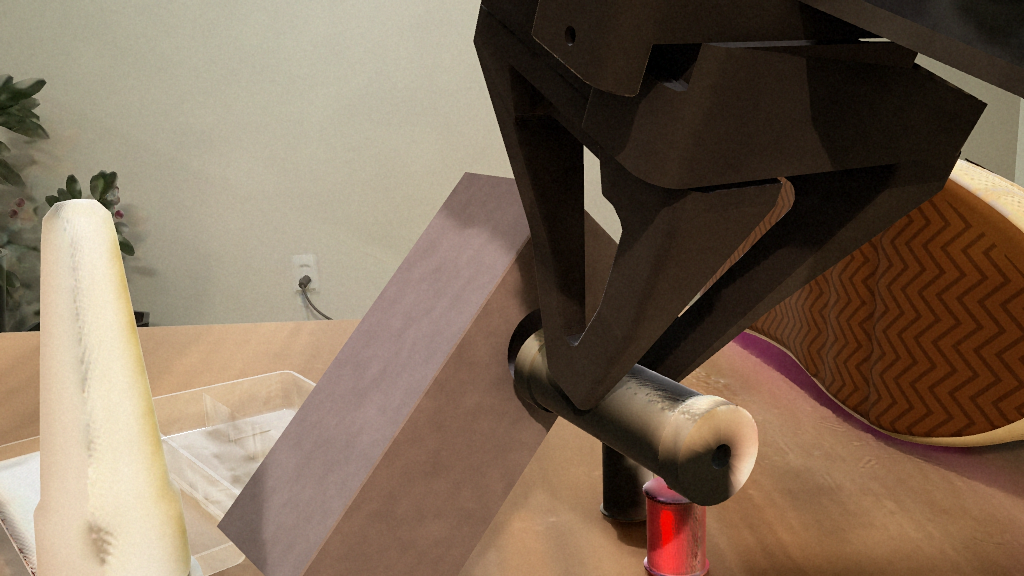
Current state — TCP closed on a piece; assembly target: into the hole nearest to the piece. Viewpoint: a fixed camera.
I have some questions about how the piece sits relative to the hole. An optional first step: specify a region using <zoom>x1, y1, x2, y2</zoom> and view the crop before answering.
<zoom>360, 140, 790, 570</zoom>
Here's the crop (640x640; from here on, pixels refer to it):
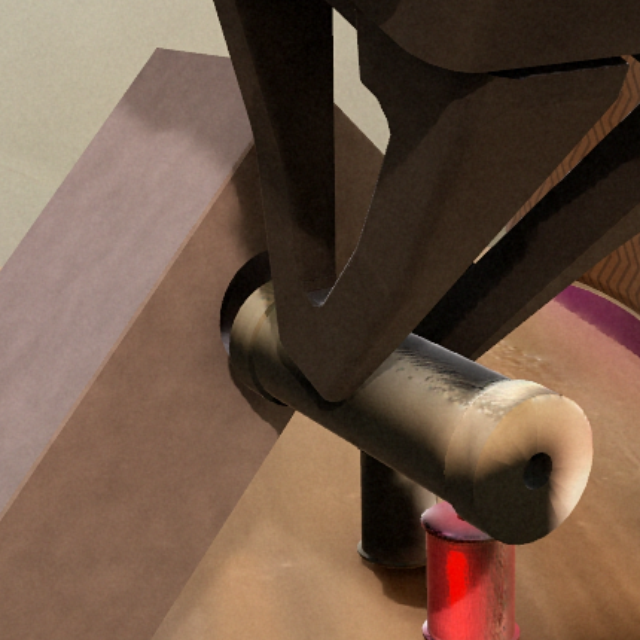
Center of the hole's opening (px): [272, 311]
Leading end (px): [280, 334]
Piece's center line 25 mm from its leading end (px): [369, 382]
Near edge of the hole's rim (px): [224, 293]
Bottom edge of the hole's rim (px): [250, 372]
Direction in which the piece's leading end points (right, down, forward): [-0.50, -0.22, 0.83]
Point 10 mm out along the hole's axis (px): [309, 324]
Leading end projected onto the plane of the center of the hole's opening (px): [260, 327]

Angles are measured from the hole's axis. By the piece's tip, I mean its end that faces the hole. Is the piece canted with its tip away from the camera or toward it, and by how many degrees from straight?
Tip away from the camera, 3°

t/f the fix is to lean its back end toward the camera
false

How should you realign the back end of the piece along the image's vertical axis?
Tilt it up

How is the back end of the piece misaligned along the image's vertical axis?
Tilted down

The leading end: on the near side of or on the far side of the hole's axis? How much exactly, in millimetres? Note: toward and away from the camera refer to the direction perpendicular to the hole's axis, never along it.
1 mm to the near side
